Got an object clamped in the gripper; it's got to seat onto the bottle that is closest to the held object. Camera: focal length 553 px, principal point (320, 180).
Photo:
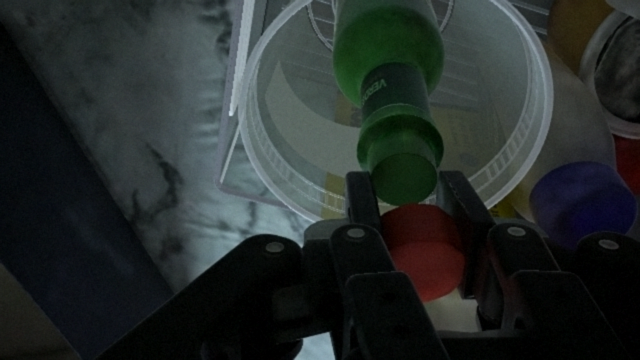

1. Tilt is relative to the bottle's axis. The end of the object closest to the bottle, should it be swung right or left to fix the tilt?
It should be swung right.

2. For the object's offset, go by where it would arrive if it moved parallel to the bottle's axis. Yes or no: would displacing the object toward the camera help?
Yes

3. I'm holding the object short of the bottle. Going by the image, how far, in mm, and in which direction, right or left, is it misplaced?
0.8 mm, right
